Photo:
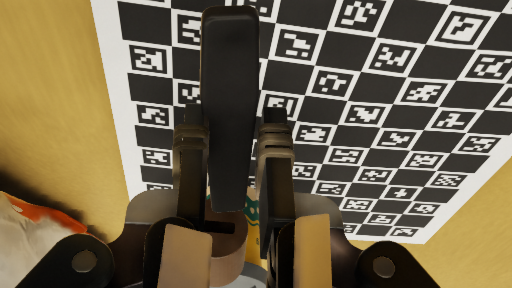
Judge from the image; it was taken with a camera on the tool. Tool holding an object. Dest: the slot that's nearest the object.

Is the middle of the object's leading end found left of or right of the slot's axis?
right
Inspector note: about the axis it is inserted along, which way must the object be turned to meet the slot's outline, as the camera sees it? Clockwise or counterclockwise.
clockwise
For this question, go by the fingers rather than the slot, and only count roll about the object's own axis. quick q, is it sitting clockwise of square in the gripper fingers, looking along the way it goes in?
no
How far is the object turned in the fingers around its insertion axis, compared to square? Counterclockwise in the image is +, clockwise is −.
7°
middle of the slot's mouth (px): [216, 226]
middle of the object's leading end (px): [228, 208]
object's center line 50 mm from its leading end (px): [230, 139]
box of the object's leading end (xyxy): [213, 202, 243, 213]
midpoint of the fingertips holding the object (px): [231, 128]
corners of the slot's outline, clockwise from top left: [198, 219], [235, 222], [234, 234], [196, 231]
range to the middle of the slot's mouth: 22.4 cm
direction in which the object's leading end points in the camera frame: [-0.05, 0.52, 0.86]
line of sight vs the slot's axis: 22°
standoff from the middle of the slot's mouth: 17.4 mm
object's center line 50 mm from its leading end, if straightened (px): [231, 140]
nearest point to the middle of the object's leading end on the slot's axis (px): [215, 209]
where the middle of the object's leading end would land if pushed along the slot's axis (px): [228, 225]
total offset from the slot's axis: 4.9 mm
